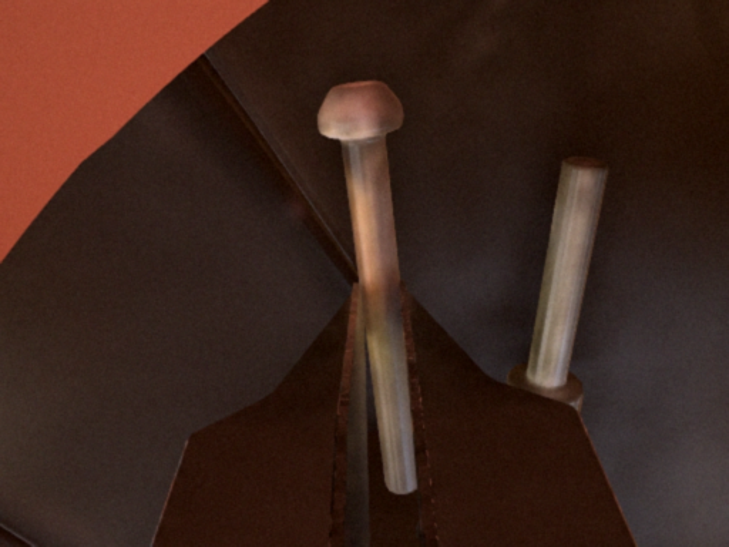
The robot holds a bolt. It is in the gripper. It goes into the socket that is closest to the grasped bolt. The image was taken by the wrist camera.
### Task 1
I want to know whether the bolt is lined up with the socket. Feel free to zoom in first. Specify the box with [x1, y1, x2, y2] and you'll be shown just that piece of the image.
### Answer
[220, 167, 600, 547]
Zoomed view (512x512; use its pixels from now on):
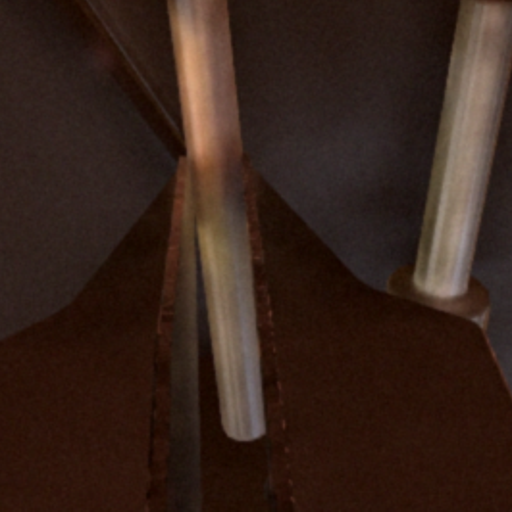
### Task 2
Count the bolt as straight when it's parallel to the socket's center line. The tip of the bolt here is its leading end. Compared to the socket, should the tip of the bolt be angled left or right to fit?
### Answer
Left.
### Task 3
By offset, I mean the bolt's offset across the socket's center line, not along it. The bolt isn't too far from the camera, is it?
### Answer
No, it isn't.
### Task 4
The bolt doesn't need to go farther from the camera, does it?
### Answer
Yes, it does.
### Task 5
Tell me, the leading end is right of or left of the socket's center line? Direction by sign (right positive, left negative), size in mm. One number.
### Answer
-5.4
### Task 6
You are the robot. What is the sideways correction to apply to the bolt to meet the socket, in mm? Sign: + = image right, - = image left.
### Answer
+5.4 mm
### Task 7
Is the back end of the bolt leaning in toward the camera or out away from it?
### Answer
away
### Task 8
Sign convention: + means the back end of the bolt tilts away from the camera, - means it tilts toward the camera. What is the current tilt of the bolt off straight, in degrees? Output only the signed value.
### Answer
+6
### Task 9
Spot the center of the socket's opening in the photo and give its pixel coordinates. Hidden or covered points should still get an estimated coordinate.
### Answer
(291, 491)
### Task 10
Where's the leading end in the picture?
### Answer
(246, 426)
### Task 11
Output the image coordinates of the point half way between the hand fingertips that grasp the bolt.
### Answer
(216, 162)
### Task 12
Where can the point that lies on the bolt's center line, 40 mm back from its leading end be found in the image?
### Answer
(203, 58)
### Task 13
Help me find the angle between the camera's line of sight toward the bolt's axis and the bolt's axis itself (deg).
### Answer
50 degrees
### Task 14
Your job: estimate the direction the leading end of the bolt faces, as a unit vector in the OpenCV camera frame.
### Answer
[0.12, 0.92, 0.37]
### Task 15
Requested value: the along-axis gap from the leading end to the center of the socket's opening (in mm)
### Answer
12.8 mm
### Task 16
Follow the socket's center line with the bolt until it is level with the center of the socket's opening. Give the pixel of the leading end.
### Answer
(241, 509)
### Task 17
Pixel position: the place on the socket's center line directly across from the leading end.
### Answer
(300, 410)
